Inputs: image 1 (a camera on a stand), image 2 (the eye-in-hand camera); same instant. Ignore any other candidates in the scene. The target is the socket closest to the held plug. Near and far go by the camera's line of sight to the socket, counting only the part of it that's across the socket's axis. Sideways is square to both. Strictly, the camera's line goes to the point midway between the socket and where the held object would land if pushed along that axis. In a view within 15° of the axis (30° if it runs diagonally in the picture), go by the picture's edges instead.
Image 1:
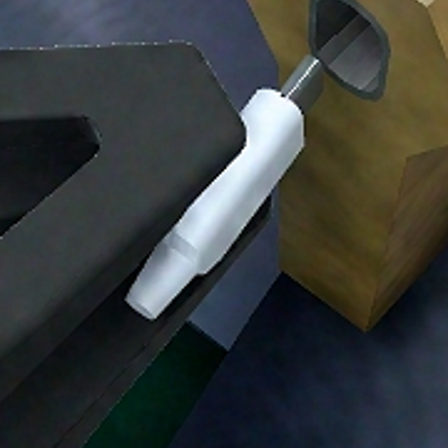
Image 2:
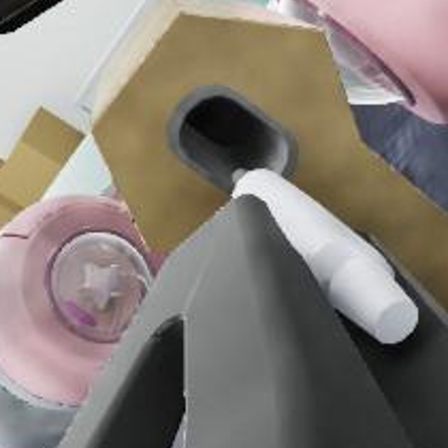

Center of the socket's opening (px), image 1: (347, 45)
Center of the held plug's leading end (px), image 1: (314, 74)
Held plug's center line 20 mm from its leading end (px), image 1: (216, 206)
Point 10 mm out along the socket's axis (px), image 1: (290, 102)
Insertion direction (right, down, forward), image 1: [0.66, -0.68, 0.33]
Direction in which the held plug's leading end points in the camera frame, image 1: [0.57, -0.77, 0.29]
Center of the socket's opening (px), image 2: (234, 145)
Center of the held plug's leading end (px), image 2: (258, 189)
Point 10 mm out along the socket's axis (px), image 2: (248, 172)
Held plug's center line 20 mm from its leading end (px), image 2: (323, 251)
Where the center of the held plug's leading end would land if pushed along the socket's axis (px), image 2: (254, 181)
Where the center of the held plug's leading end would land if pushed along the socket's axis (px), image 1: (329, 59)

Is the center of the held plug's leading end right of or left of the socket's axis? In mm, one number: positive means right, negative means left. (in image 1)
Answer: 0

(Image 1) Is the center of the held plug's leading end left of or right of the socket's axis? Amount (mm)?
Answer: 0 mm

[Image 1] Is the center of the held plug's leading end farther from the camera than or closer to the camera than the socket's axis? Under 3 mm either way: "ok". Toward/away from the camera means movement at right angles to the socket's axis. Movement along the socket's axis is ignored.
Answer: Farther

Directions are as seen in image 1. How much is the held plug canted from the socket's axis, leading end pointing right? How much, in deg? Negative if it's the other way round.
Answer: -8

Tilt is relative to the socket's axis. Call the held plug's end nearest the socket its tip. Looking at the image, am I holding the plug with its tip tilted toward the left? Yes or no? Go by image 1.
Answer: Yes

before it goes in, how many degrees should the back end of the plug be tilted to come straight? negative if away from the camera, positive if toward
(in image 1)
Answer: +2°

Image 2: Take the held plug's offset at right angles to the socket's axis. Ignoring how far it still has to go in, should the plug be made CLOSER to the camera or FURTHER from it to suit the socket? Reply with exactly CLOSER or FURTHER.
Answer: CLOSER
